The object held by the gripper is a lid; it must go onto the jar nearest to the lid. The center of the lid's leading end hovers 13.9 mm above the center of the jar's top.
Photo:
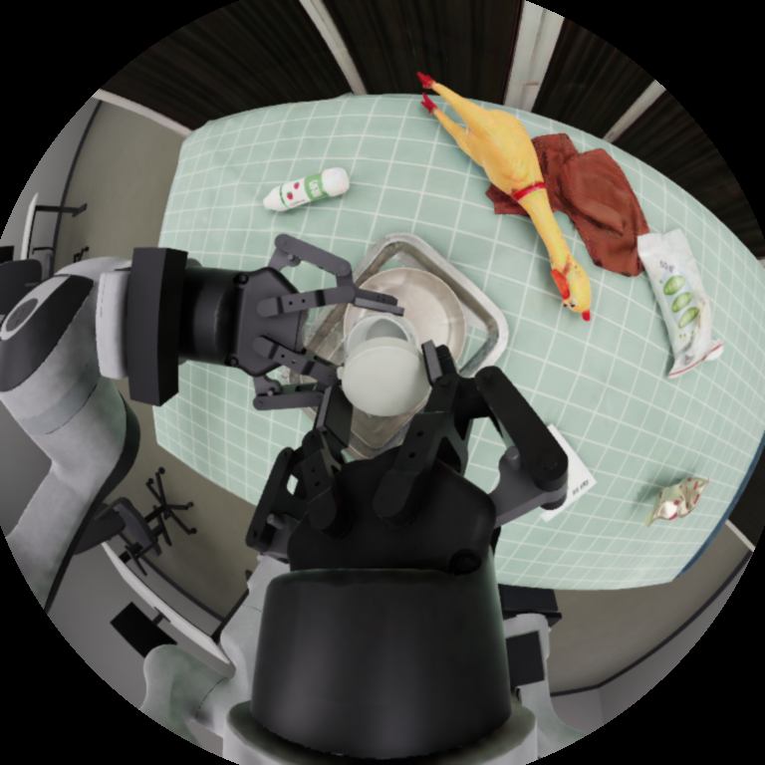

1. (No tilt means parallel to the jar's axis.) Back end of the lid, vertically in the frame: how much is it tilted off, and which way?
24°, down

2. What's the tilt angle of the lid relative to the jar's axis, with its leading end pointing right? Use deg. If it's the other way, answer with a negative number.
-12

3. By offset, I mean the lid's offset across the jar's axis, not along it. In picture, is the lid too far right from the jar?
Yes

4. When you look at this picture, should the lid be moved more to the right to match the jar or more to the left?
left

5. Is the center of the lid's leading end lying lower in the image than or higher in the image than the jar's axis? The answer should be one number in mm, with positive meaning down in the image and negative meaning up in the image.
13

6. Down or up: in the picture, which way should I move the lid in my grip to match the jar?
up
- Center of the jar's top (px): (378, 349)
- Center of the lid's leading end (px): (382, 373)
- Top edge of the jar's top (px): (378, 315)
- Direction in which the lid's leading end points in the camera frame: [0.00, -0.61, 0.79]
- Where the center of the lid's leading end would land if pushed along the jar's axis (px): (387, 369)
